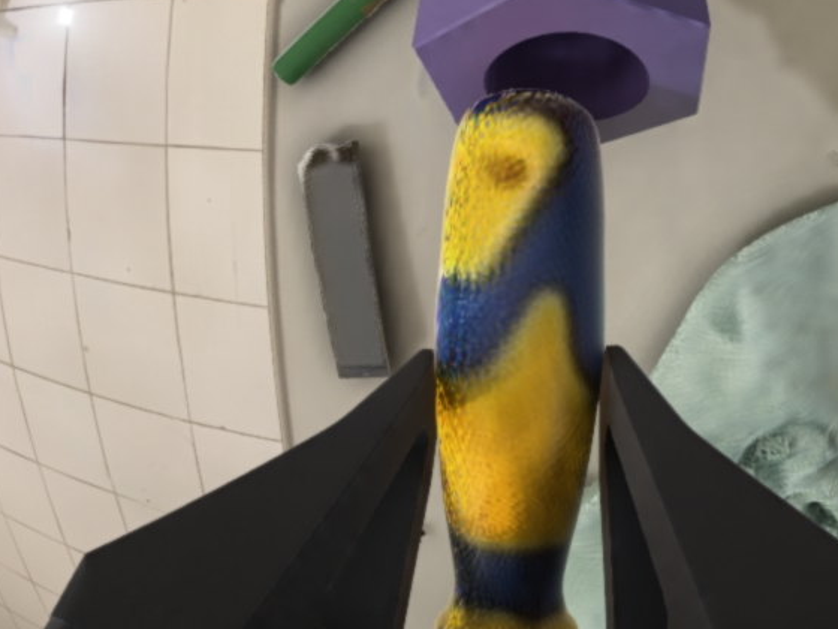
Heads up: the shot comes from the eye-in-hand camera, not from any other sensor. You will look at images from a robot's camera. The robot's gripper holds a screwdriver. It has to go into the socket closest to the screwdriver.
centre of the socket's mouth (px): (567, 83)
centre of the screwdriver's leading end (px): (529, 104)
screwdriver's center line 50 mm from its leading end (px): (519, 364)
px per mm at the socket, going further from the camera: 2.7
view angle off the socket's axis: 58.1°
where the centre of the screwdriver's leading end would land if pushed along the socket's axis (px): (529, 93)
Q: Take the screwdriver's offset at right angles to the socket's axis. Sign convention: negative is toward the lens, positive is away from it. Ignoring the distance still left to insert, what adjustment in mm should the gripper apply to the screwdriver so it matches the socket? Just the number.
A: -4.0
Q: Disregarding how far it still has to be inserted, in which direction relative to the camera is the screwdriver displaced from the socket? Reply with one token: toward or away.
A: away
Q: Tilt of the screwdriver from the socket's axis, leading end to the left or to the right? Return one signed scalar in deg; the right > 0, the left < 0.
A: 0.1
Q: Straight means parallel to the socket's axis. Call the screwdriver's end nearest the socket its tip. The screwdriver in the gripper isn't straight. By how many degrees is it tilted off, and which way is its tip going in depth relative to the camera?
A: 7.0°, tip toward the camera
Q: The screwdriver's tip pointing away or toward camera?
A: toward
